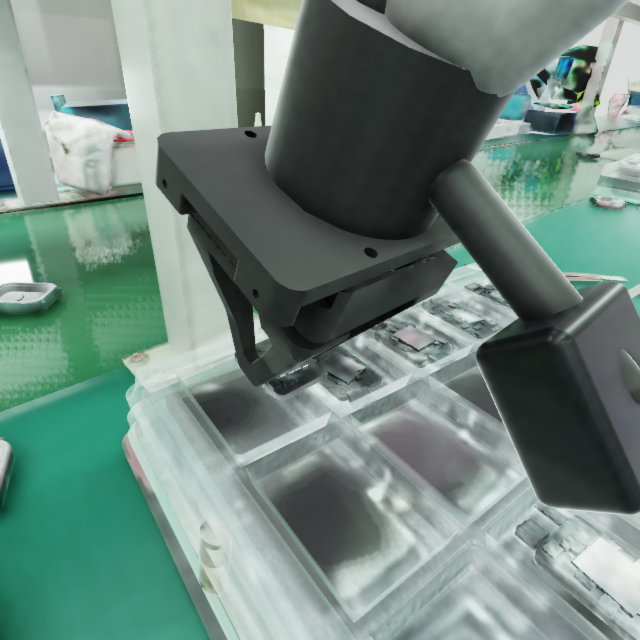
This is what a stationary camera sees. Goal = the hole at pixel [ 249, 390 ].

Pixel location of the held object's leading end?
(280, 367)
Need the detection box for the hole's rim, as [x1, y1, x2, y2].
[174, 343, 331, 456]
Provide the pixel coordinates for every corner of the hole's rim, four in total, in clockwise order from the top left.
(174, 371), (257, 343), (331, 411), (236, 456)
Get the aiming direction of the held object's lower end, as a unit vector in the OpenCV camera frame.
[-0.08, 0.84, 0.54]
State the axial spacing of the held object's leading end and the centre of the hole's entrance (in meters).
0.004
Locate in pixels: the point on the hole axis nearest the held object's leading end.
(248, 383)
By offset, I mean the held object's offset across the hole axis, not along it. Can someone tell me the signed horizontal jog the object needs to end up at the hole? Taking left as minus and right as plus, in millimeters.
-15 mm
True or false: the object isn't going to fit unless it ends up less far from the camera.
True
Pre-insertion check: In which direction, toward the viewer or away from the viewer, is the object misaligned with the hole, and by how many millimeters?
Away from the viewer, 11 mm
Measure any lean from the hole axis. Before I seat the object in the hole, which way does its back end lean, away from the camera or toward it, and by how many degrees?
Toward the camera, by 3 degrees.
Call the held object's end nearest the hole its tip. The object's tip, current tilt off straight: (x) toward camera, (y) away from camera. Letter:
y
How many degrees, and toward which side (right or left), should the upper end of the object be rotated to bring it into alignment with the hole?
2° to the left
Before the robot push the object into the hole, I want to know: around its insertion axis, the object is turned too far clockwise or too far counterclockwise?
Too far counterclockwise
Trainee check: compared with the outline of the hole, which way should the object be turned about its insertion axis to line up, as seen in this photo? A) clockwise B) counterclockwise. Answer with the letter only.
A
